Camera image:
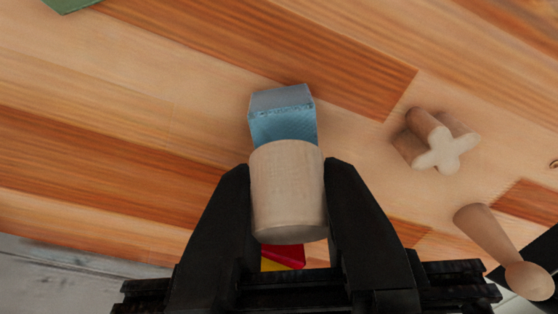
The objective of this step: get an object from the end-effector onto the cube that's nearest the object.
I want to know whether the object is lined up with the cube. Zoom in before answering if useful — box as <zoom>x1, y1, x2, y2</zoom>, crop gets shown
<zoom>150, 70, 390, 310</zoom>
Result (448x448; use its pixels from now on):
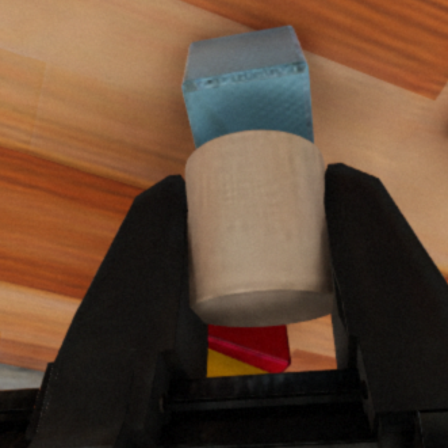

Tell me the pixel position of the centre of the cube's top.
[253, 134]

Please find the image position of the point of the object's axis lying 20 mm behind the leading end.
[260, 257]

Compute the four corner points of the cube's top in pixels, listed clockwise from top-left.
[178, 85], [308, 64], [318, 177], [206, 194]

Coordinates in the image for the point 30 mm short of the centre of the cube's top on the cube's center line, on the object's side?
[262, 214]

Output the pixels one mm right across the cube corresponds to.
4.2

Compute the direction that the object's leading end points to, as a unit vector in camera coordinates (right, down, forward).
[-0.05, -0.87, 0.49]

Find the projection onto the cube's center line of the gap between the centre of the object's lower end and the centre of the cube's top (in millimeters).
14.2

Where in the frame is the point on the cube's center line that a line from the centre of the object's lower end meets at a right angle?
[257, 167]

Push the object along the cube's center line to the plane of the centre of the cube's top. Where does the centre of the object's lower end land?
[250, 133]

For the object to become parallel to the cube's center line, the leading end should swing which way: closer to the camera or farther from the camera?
Farther

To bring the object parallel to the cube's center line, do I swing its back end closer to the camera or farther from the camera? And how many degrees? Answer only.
27.3° closer
